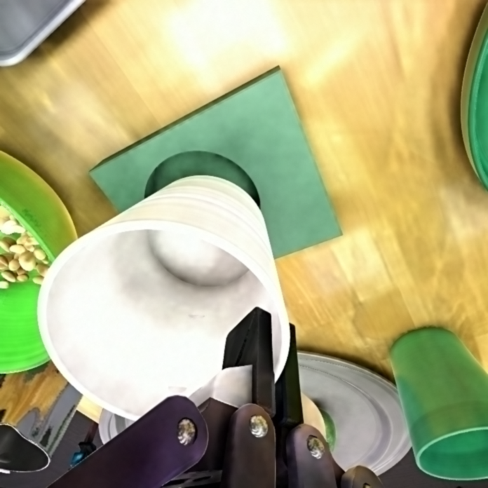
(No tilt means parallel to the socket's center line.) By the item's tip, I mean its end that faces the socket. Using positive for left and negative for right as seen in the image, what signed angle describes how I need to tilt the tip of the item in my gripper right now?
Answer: 3°

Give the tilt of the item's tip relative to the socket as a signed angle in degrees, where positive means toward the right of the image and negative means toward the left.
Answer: +3°

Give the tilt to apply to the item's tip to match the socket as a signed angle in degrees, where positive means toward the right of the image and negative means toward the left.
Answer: -3°

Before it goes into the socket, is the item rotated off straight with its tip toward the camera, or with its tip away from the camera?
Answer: It's rotated with its tip away from the camera.

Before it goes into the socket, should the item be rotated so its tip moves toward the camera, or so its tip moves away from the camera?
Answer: It should be rotated so its tip moves toward the camera.

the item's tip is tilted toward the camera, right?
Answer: no

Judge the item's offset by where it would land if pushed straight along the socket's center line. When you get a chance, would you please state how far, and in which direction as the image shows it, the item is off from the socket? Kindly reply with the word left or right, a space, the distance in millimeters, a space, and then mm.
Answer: right 6.0 mm

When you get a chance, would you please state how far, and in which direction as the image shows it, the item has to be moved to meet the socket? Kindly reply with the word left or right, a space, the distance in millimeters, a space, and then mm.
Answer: left 6.0 mm

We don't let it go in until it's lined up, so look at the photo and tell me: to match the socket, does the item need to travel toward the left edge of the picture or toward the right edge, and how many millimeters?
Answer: Toward the left edge, 6.0 mm

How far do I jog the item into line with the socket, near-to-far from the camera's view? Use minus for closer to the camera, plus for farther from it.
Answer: -2.0 mm

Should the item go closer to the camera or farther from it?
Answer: Closer
